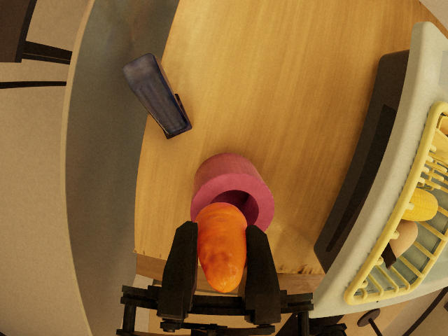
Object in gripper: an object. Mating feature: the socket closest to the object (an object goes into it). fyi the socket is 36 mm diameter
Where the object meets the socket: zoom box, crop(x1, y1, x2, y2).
crop(100, 130, 300, 330)
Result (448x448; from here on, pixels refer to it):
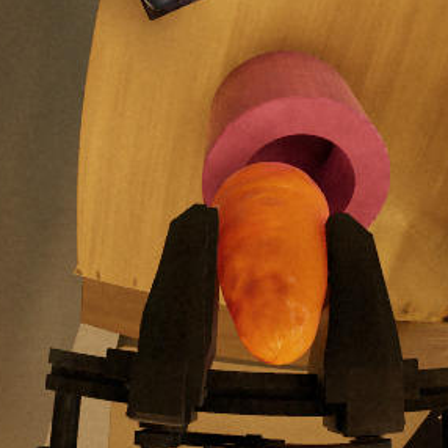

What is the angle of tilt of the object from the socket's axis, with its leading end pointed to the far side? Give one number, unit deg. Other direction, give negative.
4

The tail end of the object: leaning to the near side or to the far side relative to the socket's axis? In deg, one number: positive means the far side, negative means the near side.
-4

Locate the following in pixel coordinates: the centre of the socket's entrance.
(298, 187)

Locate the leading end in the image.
(268, 209)

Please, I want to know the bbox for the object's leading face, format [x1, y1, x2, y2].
[214, 159, 322, 255]

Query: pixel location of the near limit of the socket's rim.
(289, 135)

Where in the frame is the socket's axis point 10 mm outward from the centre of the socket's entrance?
(302, 204)

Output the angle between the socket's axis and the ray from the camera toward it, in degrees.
31°

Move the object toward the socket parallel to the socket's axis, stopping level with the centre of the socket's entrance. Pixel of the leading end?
(266, 190)
